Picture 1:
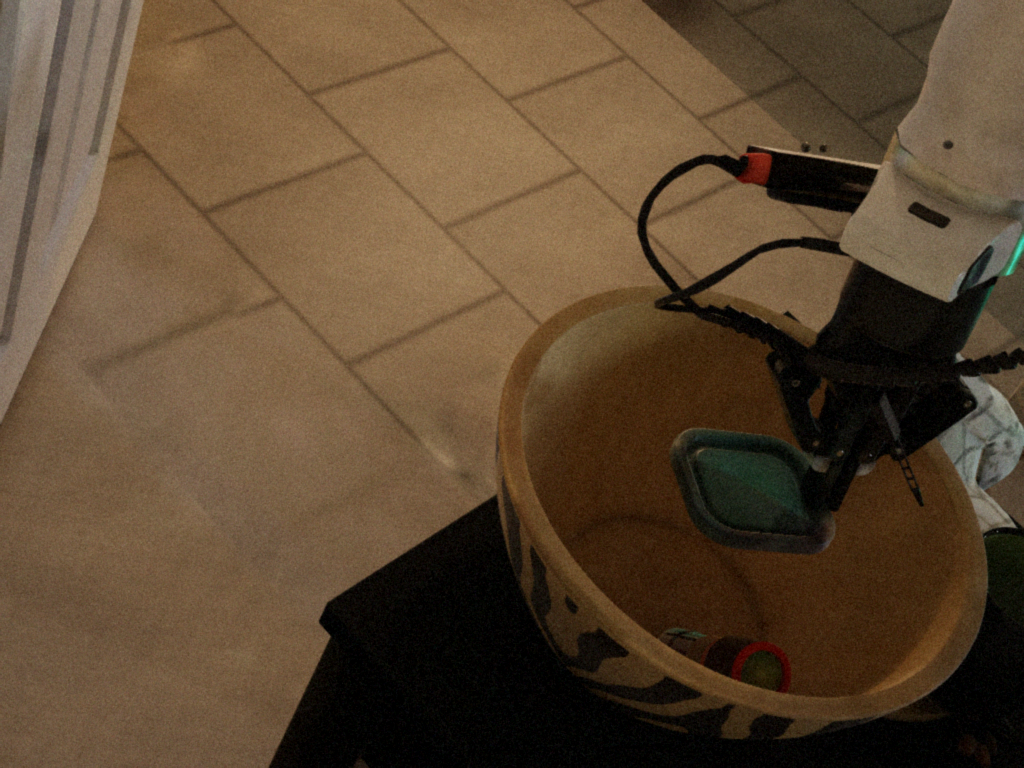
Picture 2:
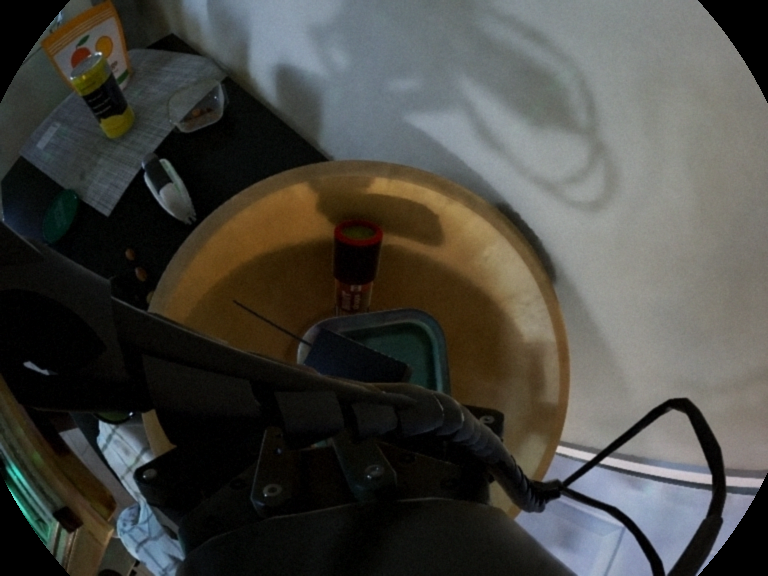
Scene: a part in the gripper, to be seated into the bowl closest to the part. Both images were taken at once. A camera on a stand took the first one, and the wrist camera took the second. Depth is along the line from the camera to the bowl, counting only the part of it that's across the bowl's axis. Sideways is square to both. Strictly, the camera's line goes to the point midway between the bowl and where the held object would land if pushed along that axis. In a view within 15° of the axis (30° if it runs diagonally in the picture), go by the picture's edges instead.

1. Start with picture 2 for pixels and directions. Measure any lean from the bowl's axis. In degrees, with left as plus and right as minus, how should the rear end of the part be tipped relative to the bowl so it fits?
+2.0°

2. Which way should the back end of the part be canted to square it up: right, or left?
It should be canted left.

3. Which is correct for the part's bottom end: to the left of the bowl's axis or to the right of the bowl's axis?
Left

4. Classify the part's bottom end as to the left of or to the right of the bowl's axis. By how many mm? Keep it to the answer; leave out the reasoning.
Left, 3.4 mm

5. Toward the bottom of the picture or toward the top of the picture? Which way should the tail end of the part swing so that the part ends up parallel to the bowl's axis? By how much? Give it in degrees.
Up, 7.4°

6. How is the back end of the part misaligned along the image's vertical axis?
Tilted down
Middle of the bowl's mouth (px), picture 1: (708, 541)
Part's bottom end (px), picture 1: (749, 493)
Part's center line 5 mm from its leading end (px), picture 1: (752, 488)
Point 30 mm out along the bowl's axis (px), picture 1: (729, 512)
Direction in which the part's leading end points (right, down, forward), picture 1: [-0.29, 0.73, 0.62]
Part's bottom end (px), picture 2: (378, 386)
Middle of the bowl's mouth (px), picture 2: (367, 379)
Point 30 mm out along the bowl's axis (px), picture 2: (376, 383)
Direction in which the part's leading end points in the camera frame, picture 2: [-0.28, 0.09, 0.96]
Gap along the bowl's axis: 51.2 mm
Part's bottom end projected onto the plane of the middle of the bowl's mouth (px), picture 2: (363, 379)
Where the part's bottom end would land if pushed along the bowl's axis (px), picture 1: (714, 542)

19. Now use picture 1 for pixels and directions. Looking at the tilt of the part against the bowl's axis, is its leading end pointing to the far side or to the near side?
Near side

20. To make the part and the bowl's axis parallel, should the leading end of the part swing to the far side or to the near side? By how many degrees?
Far side, 5.4°
